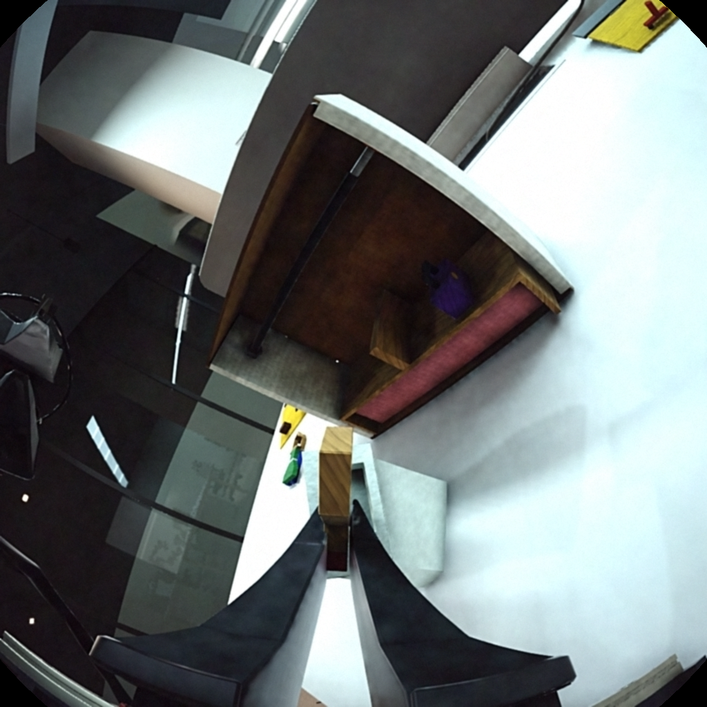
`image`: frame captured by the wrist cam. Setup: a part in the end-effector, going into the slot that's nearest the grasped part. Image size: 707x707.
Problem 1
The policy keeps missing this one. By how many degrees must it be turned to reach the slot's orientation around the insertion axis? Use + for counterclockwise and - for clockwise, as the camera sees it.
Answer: 12°
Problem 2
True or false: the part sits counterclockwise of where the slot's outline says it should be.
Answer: False.
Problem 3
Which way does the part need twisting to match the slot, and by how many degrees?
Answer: Counterclockwise, 12°
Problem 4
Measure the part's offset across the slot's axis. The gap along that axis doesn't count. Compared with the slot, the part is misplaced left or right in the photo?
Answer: Left
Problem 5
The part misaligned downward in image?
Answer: Yes
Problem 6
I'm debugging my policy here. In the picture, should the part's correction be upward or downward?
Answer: Upward
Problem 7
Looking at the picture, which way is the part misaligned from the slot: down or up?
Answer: Down
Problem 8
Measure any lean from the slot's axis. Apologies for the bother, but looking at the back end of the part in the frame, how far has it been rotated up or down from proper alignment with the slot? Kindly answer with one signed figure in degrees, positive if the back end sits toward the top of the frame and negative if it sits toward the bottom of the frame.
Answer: +5°
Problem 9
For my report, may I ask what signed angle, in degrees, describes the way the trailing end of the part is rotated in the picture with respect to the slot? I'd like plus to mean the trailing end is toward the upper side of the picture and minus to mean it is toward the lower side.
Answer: +5°
